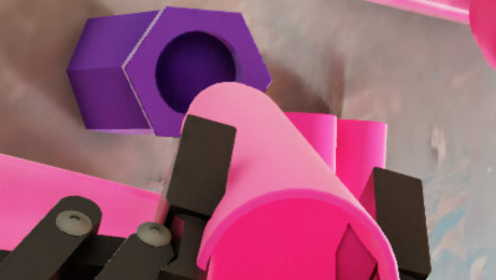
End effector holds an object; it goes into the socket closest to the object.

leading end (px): (228, 125)
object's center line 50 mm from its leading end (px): (240, 153)
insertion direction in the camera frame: [-0.11, -0.04, 0.99]
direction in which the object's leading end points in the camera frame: [-0.04, -0.11, 0.99]
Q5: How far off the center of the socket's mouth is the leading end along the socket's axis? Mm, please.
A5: Can't tell exactly when looking along the axis: about 19 to 54 mm. A look from the side would help.
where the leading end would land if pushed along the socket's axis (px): (219, 120)
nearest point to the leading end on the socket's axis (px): (207, 76)
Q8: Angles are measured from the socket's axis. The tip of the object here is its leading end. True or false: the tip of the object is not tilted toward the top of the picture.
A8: False
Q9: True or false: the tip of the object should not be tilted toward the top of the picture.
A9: True
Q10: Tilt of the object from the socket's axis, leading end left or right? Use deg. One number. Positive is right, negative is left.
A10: 4
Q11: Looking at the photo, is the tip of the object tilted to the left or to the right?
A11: To the right.
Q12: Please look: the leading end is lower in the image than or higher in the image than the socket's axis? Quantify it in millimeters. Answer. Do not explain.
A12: lower, 12.8 mm
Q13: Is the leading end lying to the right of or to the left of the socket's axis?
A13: right
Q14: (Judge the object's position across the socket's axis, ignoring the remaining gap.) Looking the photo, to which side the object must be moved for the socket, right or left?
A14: Left
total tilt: 5 degrees
